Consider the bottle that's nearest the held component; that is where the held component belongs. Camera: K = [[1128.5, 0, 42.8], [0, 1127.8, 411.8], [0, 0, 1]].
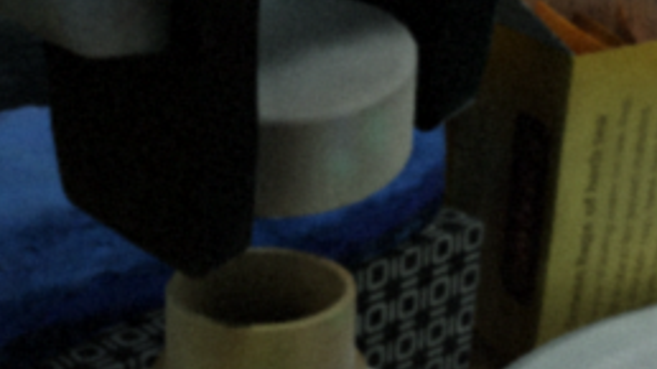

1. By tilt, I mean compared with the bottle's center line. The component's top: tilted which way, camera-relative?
Toward the camera.

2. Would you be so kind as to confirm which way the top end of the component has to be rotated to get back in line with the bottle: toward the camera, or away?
Away

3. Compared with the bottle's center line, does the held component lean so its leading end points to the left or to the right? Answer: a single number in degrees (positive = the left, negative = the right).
0
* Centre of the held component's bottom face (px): (278, 145)
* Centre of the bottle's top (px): (259, 284)
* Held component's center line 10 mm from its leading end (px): (279, 59)
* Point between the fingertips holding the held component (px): (272, 160)
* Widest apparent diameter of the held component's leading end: 260 px
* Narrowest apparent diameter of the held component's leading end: 140 px
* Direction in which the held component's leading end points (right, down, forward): [0.13, 0.71, 0.70]
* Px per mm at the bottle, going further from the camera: 3.8
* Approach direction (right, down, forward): [0.09, 0.85, 0.52]
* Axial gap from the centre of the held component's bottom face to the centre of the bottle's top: 16 mm
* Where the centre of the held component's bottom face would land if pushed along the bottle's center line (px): (276, 280)
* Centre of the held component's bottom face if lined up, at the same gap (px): (259, 149)
